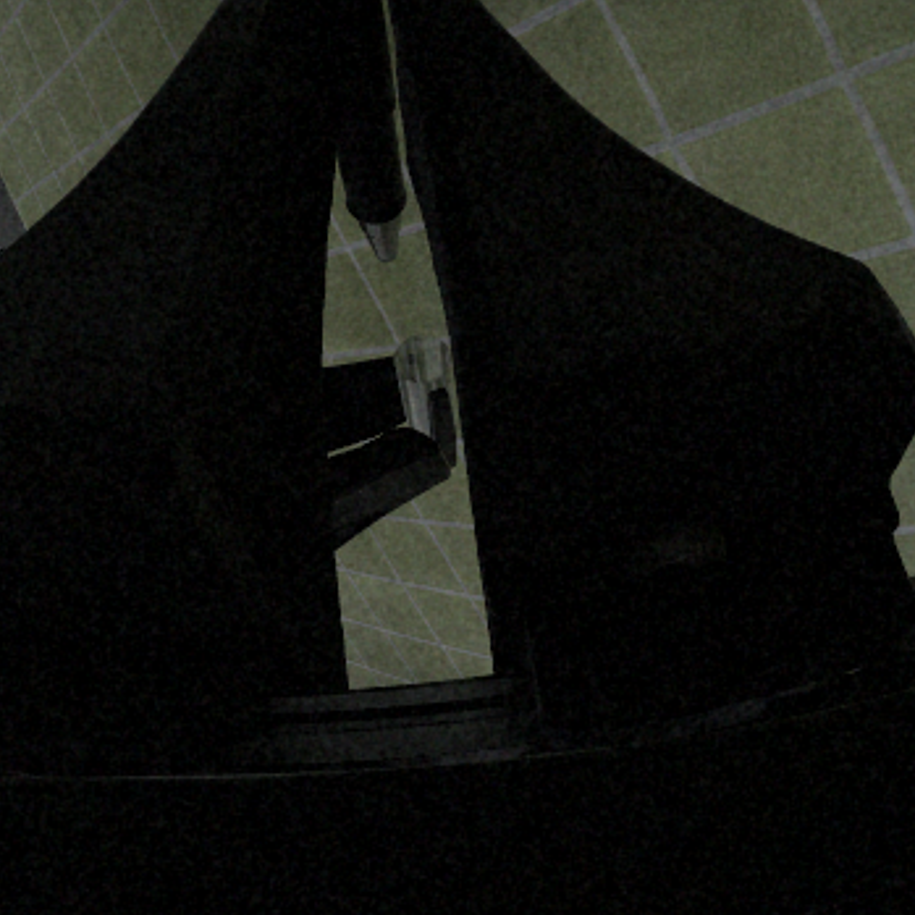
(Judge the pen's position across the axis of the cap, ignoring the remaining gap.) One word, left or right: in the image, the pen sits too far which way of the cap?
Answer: left
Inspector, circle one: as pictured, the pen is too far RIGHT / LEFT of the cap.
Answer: Left
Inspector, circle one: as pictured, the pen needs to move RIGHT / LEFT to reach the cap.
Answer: Right
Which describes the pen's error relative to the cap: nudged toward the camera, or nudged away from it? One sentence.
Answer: It's nudged away from the camera.
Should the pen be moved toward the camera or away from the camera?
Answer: toward the camera
